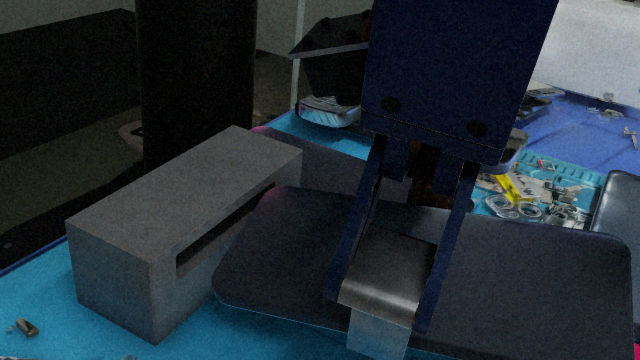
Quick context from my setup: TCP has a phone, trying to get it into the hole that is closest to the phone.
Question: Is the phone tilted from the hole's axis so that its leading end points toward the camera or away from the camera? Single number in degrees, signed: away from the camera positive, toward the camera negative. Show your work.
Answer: If it were straight, the phone would be seen about 63° from end-on
It's seen about 64° from end-on
Its rear end leans 64 - 63 = 1° away from the camera, so its leading end points toward the camera
=> -1
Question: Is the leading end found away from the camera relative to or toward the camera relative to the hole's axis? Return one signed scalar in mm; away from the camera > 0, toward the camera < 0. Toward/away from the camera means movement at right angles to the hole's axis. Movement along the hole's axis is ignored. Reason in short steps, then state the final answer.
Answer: Leading end at (241, 237), hole at (230, 226)
Gap along the axis ≈ 7.1 mm
Pushed straight in, it lands at (229, 232)
Its miss has a component of 1.2 px away from the camera
Scale that way ≈ 0.99 px/mm
Offset = 1.2 / 0.99 = 1.2 mm
=> +1.2
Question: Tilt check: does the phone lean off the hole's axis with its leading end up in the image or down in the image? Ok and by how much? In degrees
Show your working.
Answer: Leading end at (241, 237)
50 mm back along its center line: (339, 255)
If it were straight, that would be at (332, 278)
The difference has a component of 23.2 px up in the image
At about 2.25 px/mm, that's 23.2 / 2.25 = 10.3 mm
Its rear end leans asin(10.3 / 50) = 12° that way, so its leading end points down in the image
=> Down, 12°
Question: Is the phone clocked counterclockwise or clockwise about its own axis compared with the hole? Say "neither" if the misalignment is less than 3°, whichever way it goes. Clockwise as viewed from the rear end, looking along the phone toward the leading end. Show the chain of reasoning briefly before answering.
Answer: Across its leading end, its midline runs from (210, 286) to (268, 195)
Matched to the hole, that would run from (207, 275) to (269, 205)
So it's rolled about 12° counterclockwise
=> Counterclockwise
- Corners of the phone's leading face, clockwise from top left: (266, 188), (269, 202), (212, 294), (207, 279)
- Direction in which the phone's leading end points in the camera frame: [-0.93, -0.13, 0.34]
